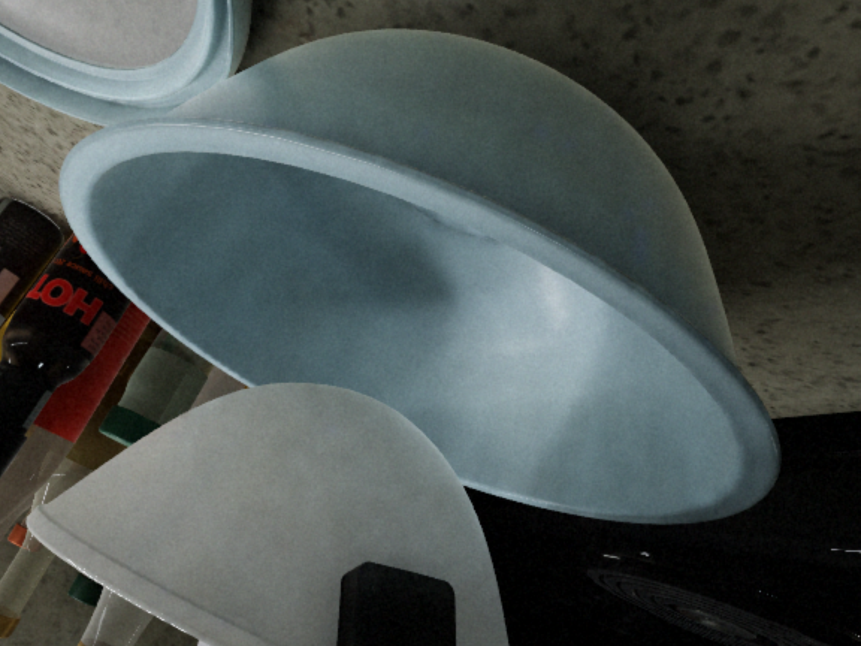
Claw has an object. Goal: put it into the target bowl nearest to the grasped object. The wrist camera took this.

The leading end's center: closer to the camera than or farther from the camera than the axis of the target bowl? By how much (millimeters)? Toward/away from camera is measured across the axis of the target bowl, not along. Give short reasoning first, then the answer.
Leading end at (368, 408), target bowl at (381, 377)
Gap along the axis ≈ 5.8 mm
Pushed straight in, it lands at (376, 391)
Its miss has a component of 14.7 px farther from the camera
Scale that way ≈ 1.0 px/mm
Offset = 14.7 / 1.0 = 14.7 mm
Answer: Farther, 14.7 mm
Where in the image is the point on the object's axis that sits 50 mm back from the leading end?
(292, 580)
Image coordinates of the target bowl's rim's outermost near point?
(450, 218)
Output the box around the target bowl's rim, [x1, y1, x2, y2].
[89, 153, 732, 508]
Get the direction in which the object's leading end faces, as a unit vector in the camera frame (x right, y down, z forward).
[0.39, -0.83, 0.40]
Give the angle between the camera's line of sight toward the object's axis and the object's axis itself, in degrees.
76°
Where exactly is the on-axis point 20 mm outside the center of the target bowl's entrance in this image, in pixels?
(351, 444)
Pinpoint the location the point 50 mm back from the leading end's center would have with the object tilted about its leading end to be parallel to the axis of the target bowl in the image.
(292, 581)
